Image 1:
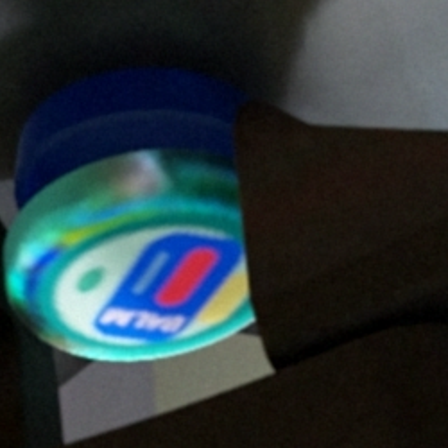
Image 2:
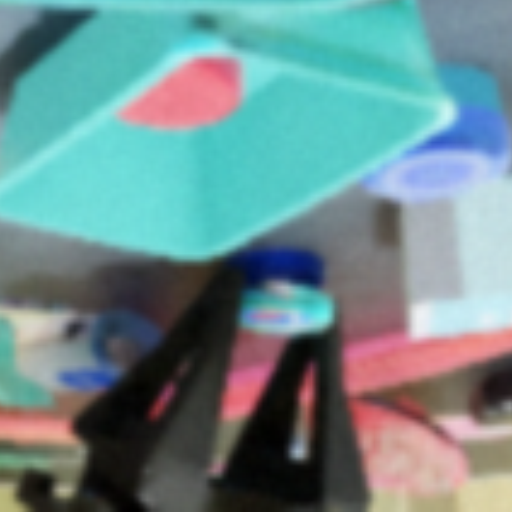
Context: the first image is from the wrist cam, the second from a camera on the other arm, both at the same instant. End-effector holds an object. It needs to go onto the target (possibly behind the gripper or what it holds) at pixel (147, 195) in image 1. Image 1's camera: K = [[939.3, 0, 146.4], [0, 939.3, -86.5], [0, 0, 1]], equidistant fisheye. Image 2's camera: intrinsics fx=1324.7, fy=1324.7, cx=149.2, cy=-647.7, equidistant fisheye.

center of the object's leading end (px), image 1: (148, 247)
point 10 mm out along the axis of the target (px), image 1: (151, 260)
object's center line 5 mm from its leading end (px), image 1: (154, 278)
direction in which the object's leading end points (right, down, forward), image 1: [-0.15, -0.52, 0.84]
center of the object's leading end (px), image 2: (279, 301)
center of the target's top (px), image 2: (274, 284)
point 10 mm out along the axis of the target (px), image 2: (275, 310)
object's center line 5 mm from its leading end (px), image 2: (277, 314)
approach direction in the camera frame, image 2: [0.03, -0.51, 0.86]
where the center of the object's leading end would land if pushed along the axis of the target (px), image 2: (279, 283)
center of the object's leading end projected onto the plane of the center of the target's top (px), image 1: (146, 202)

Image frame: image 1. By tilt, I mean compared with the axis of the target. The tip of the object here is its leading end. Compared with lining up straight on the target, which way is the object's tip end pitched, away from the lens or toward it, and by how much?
Away from the lens, 5°

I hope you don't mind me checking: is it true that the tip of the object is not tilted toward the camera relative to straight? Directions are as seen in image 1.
Yes

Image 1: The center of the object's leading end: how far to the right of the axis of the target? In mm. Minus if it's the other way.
0

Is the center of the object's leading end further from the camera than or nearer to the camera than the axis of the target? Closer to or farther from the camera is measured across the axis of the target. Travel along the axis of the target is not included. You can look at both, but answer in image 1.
further

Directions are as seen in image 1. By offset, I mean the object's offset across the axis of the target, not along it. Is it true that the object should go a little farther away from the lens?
No

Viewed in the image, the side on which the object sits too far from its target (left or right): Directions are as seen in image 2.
Right

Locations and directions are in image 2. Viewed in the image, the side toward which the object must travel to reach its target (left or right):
Left
